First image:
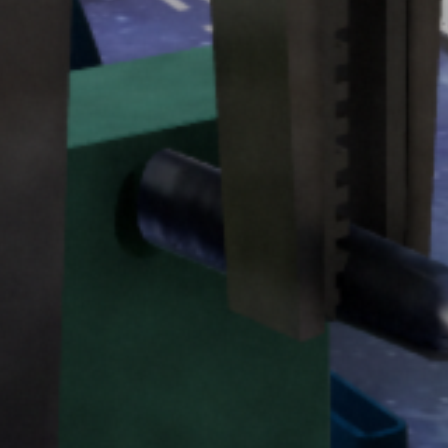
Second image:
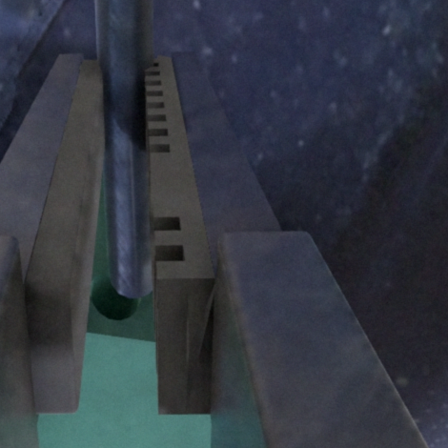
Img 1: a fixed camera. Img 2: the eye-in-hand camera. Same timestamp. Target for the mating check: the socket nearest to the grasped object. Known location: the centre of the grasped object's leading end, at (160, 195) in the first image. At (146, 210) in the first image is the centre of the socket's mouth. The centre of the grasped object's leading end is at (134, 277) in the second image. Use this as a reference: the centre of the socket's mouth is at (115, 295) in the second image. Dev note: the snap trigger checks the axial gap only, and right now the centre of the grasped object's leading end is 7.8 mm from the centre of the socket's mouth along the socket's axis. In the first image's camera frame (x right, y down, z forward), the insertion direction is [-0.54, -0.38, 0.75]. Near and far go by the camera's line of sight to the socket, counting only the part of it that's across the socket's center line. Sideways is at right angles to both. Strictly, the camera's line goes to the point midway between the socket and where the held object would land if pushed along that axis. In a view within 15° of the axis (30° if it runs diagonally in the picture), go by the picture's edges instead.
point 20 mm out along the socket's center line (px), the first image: (223, 263)
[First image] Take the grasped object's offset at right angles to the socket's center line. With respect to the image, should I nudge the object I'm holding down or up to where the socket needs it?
down
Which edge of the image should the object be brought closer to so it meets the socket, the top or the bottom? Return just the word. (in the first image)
bottom
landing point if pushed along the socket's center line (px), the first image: (131, 176)
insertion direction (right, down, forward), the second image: [-0.17, 0.92, 0.36]
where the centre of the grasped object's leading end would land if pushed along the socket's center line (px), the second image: (125, 315)
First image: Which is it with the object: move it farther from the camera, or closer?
Move it farther from the camera, 5 mm.
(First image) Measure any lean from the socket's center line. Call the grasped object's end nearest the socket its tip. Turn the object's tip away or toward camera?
away
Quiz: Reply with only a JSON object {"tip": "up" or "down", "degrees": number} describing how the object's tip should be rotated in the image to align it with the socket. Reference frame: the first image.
{"tip": "up", "degrees": 7.8}
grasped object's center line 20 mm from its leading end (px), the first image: (269, 241)
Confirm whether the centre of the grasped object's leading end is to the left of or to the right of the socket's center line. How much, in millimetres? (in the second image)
right, 2 mm
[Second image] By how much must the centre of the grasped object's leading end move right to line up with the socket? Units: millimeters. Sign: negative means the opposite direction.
-2
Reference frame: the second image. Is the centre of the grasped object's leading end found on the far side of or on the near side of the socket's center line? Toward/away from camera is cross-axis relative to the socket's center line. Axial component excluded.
near side
